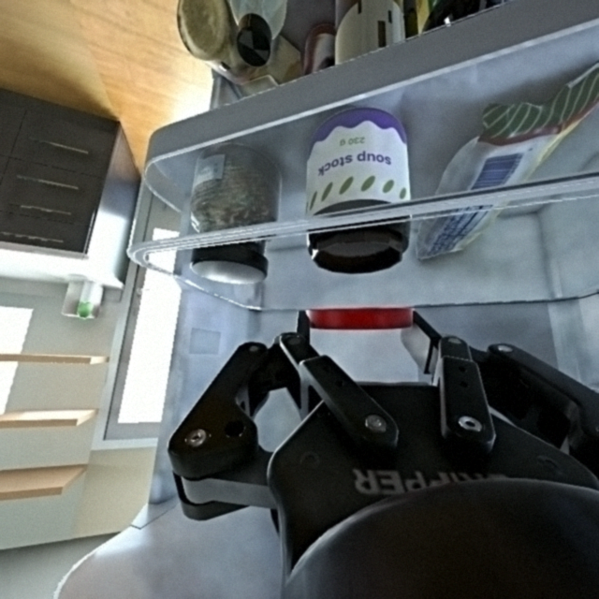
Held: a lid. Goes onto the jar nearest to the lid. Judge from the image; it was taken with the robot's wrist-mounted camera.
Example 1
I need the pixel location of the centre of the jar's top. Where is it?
[356, 260]
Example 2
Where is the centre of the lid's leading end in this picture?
[356, 309]
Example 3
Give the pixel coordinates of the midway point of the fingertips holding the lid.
[353, 321]
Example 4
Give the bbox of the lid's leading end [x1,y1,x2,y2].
[305, 307, 412, 310]
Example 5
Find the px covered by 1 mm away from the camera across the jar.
0.6
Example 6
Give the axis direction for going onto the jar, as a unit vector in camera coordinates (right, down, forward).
[0.06, -0.97, 0.22]
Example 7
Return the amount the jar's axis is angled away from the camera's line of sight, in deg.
69
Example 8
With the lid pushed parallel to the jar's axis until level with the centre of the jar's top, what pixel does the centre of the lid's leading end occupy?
[357, 260]
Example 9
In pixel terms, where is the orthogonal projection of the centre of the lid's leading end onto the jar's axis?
[355, 309]
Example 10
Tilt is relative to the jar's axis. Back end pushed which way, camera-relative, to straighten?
Toward the camera.
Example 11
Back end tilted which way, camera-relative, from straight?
Away from the camera.
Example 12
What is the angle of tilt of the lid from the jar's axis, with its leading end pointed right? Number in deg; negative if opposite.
-2
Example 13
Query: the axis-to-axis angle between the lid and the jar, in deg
10
